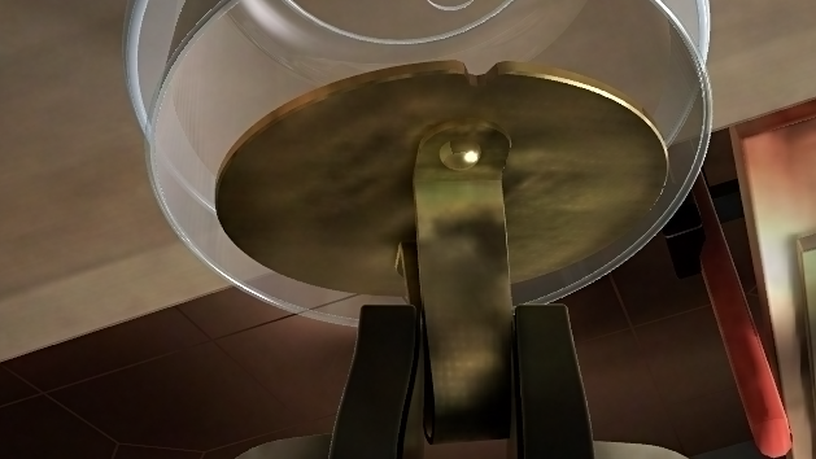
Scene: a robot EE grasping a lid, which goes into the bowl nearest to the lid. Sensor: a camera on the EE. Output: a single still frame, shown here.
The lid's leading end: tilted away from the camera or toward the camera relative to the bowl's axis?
toward

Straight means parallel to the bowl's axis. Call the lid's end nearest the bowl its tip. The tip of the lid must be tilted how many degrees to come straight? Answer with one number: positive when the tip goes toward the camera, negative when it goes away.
-12°

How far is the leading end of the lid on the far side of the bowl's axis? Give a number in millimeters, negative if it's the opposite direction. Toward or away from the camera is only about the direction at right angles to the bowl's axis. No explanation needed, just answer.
-14

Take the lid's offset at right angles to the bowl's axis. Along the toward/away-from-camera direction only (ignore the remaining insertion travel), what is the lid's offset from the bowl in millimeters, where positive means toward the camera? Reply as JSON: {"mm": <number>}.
{"mm": 14}

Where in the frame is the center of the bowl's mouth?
[438, 171]

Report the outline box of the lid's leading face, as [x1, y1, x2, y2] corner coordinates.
[215, 59, 666, 287]

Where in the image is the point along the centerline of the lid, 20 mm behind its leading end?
[460, 332]

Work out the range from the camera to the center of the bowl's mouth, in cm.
15.8 cm

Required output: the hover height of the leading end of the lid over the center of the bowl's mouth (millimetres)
17 mm

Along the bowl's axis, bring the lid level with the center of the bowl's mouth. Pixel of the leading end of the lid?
[433, 107]

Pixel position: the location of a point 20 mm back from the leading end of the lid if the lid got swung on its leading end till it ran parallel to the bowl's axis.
[462, 316]

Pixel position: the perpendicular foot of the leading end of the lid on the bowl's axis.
[449, 257]
